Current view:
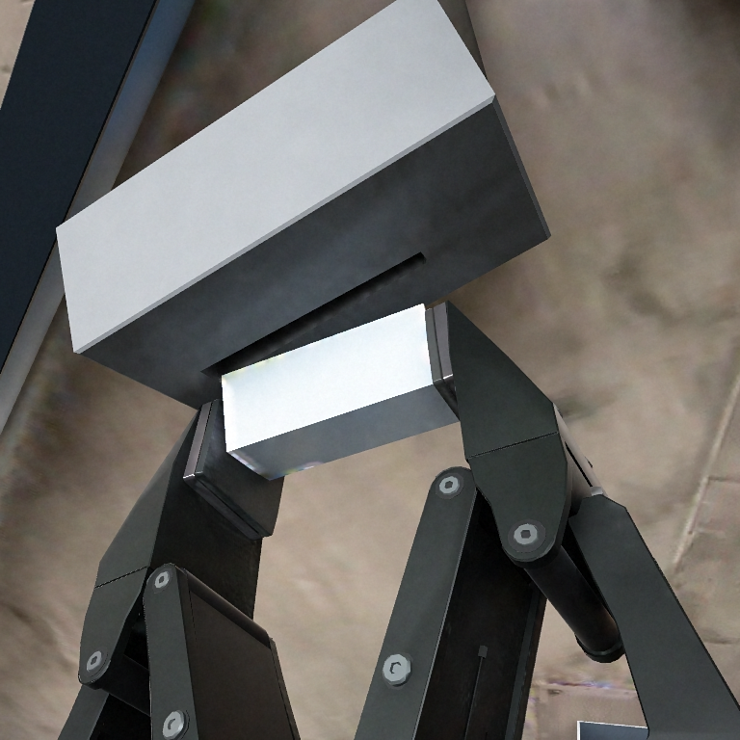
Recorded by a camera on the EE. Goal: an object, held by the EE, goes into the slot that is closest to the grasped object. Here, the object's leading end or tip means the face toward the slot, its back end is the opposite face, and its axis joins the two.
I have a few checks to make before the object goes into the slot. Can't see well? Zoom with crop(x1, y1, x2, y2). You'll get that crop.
crop(80, 90, 480, 490)
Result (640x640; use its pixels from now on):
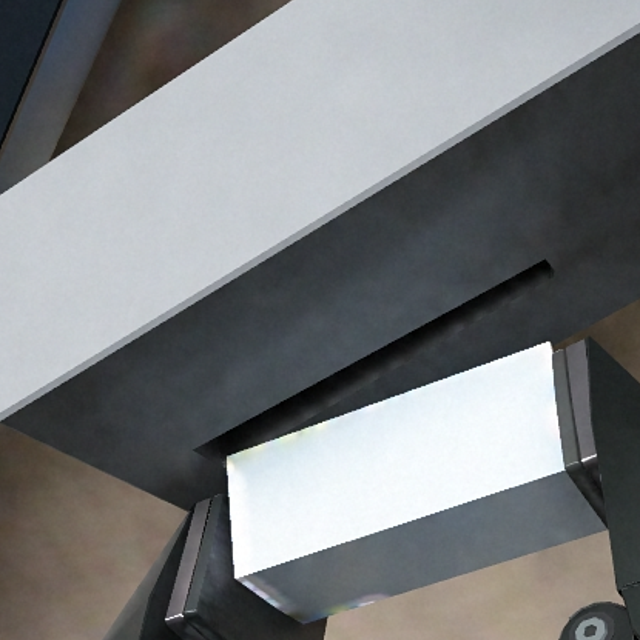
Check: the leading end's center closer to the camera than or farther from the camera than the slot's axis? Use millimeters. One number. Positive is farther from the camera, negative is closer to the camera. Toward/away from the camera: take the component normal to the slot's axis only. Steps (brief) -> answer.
Leading end at (381,401), slot at (370,364)
Gap along the axis ≈ 5.1 mm
Pushed straight in, it lands at (370,371)
Its miss has a component of 6.5 px farther from the camera
Scale that way ≈ 4.24 px/mm
Offset = 6.5 / 4.24 = 1.5 mm
=> 1.5
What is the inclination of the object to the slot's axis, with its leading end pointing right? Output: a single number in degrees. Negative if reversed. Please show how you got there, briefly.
Leading end at (381,401)
10 mm back along its center line: (388,468)
If it were straight, that would be at (403,465)
The difference has a component of 15.5 px left
At about 7.98 px/mm, that's 15.5 / 7.98 = 1.9 mm
Its back end leans asin(1.9 / 10) = 11° that way, so its leading end points right
=> 11
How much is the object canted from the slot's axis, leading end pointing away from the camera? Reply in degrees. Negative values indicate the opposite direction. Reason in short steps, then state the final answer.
If it were straight, the object would be seen about 58° from end-on
It's seen about 57° from end-on
Its back end leans 58 - 57 = 1° closer to the camera, so its leading end points farther from the camera
=> 1
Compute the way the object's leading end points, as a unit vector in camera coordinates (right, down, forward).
[-0.12, -0.85, 0.51]
